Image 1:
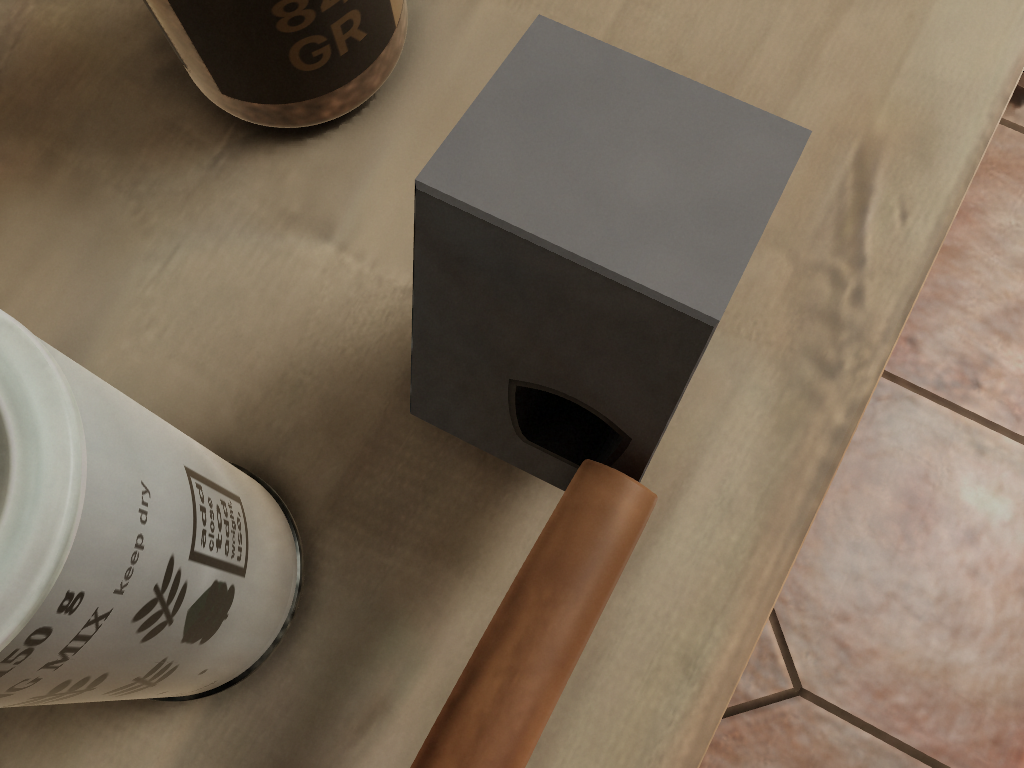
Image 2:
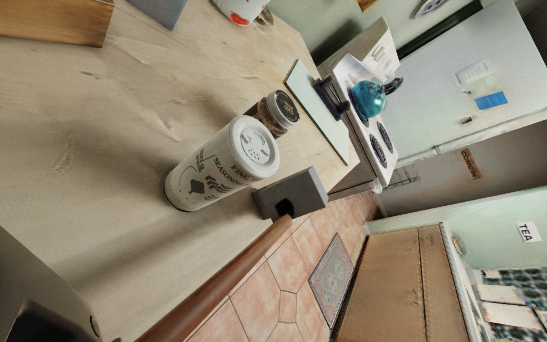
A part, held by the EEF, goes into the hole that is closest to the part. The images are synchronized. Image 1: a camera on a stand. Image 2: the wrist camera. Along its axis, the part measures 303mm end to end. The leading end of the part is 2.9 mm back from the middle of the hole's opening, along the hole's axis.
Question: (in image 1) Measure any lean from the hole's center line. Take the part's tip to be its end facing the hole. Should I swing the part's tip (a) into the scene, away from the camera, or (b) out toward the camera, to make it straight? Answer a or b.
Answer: a
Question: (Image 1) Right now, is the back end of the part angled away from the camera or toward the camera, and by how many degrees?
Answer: Away from the camera, 11.3 degrees
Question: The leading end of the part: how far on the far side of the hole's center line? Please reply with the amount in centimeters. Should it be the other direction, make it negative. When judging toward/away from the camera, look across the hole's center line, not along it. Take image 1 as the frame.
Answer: +0.16
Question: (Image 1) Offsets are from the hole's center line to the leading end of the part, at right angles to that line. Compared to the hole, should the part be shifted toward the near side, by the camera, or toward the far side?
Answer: Toward the near side, 1.6 mm.
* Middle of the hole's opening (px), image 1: (563, 429)
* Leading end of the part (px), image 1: (619, 482)
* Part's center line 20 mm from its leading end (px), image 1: (558, 598)
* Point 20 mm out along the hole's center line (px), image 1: (505, 535)
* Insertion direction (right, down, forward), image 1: [0.45, -0.75, 0.48]
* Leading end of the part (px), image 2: (286, 219)
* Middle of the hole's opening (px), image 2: (284, 208)
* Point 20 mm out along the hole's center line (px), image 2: (279, 215)
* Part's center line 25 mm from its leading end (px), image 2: (275, 230)
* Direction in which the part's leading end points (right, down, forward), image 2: [0.49, -0.21, 0.84]
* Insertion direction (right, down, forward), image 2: [0.32, -0.16, 0.93]
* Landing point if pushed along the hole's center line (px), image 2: (287, 218)
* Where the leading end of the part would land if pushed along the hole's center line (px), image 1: (627, 468)
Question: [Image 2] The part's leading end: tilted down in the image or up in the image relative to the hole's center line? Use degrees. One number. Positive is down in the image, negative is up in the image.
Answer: -3.7
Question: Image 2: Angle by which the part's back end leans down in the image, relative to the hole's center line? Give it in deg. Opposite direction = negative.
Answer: +3.7
